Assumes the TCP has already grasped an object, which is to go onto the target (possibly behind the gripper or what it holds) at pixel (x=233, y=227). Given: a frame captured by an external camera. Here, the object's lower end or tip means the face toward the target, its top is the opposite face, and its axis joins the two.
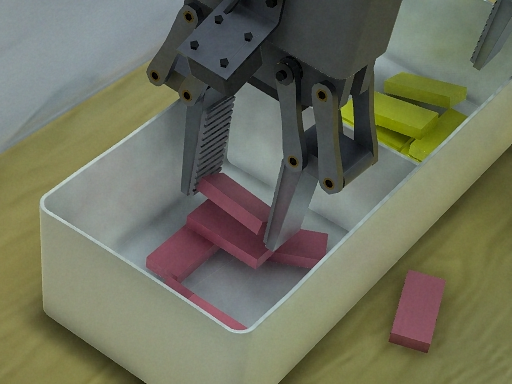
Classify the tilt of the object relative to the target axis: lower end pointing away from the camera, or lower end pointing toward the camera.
Toward
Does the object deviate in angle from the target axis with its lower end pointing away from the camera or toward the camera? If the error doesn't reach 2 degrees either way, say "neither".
Toward
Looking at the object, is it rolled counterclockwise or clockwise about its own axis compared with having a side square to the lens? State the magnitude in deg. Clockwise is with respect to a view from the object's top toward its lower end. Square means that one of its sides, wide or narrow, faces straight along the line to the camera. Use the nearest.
Clockwise, 32 degrees
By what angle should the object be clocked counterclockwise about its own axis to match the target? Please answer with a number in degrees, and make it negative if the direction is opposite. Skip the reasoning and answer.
9
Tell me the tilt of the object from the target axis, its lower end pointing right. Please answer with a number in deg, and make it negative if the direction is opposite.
-14
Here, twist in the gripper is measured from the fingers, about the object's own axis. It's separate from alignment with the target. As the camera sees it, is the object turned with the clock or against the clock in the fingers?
with
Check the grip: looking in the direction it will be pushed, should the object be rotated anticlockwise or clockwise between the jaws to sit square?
It should be rotated anticlockwise between the jaws.
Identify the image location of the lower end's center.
[236, 209]
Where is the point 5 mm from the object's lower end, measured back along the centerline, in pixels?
[240, 200]
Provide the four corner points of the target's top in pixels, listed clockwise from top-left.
[186, 215], [210, 195], [281, 238], [257, 260]
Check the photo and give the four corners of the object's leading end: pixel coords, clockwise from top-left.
[193, 187], [218, 184], [281, 230], [256, 235]
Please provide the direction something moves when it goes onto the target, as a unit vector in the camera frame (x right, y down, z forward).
[-0.11, 0.72, 0.68]
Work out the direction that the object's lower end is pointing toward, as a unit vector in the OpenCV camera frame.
[-0.37, 0.86, 0.36]
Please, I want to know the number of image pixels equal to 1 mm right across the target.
2.0
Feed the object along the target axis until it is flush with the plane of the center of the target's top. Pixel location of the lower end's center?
[234, 227]
